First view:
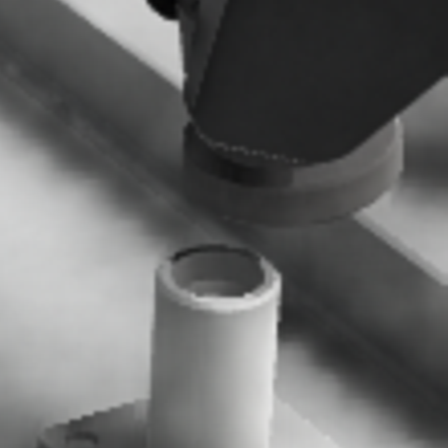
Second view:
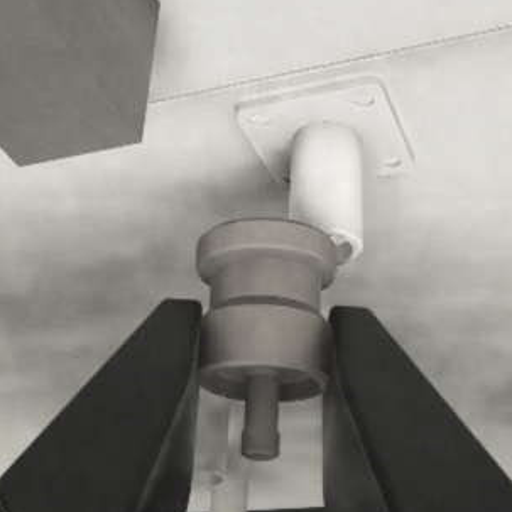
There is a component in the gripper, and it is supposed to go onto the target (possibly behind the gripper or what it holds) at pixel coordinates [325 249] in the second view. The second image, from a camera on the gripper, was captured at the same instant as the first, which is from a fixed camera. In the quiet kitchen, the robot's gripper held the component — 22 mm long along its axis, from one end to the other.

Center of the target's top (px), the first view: [217, 274]
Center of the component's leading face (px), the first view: [291, 172]
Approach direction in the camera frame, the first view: [0.07, 0.83, 0.55]
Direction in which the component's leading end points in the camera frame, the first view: [0.18, 0.81, 0.55]
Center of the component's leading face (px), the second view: [266, 246]
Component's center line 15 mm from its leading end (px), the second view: [262, 384]
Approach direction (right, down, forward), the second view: [0.08, -0.84, 0.54]
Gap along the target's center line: 4 mm
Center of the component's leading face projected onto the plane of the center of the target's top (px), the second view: [268, 216]
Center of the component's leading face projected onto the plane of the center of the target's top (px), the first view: [288, 219]
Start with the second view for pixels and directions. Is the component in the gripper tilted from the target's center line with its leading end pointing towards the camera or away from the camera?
Towards
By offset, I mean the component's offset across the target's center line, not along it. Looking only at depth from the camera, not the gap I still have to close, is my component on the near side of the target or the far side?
It's on the near side.
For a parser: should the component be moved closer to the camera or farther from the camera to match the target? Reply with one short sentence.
It should be moved farther from the camera.
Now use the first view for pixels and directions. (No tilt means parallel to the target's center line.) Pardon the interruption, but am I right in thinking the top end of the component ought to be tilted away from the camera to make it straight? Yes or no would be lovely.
Yes
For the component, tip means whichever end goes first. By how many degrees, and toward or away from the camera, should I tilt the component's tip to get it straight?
3 degrees, toward the camera.
